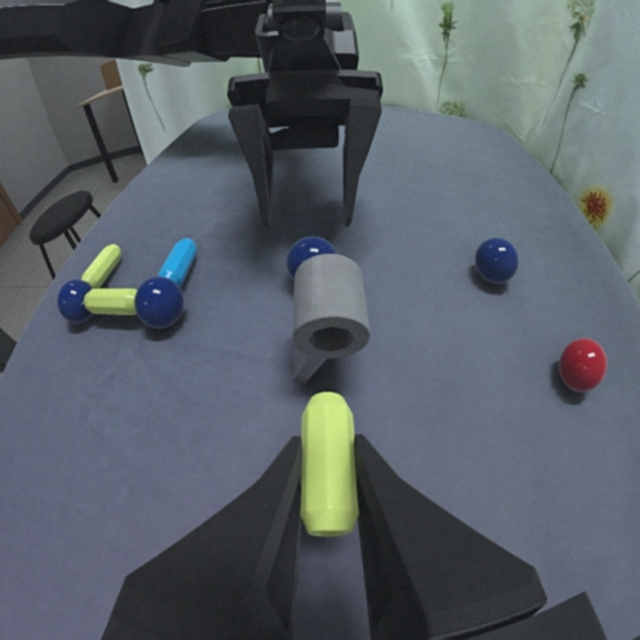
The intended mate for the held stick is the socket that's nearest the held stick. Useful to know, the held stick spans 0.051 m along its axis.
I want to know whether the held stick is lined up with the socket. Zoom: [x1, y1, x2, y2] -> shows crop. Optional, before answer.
[190, 270, 490, 570]
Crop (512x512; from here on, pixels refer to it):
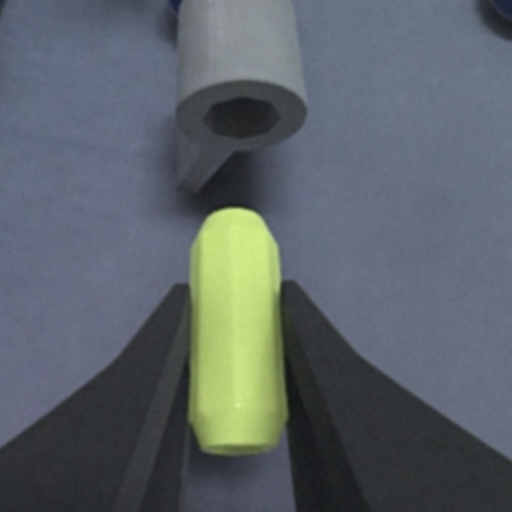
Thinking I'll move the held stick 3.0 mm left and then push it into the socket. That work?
Not yet. That move goes the wrong way. Tilt the held stick's back end 11.9 degrees to the far side, pivoting on its leading end. Move the held stick 3.0 mm right. Then slide it straight in.
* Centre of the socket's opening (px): (241, 119)
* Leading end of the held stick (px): (233, 224)
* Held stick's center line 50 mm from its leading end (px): (238, 443)
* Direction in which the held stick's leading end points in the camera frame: [-0.01, -0.67, 0.74]
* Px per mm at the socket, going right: 3.9
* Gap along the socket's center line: 28.7 mm
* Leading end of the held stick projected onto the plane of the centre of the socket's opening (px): (230, 119)
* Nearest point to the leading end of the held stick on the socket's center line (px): (246, 224)
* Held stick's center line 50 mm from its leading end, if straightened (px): (240, 446)
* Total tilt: 11.9 degrees
